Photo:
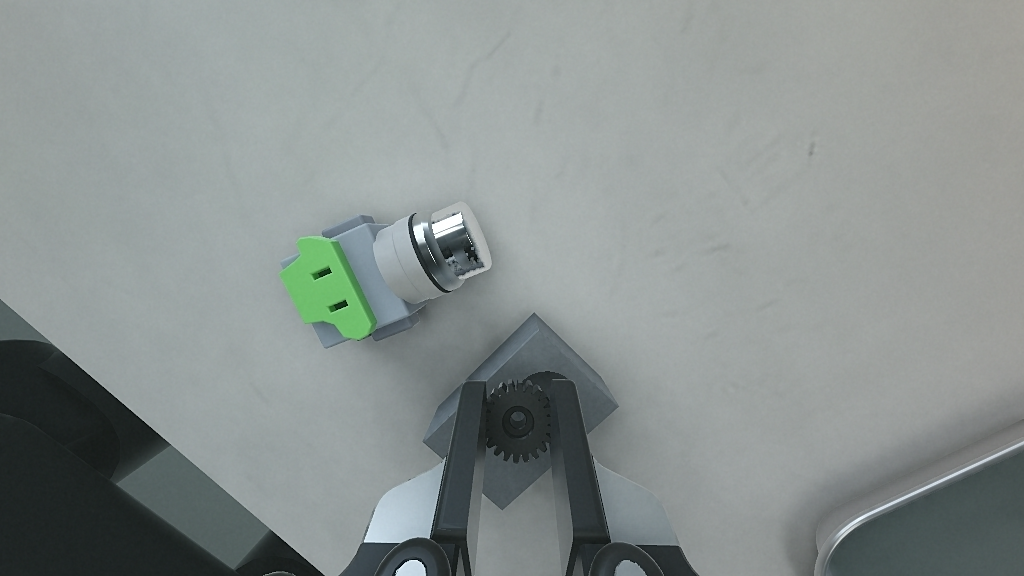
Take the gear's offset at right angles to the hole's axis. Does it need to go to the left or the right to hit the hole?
right
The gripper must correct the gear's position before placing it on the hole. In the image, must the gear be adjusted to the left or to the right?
To the right
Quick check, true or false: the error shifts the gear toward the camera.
True
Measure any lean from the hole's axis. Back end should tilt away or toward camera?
away
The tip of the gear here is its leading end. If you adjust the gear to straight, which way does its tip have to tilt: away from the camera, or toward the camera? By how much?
Toward the camera, 19 degrees
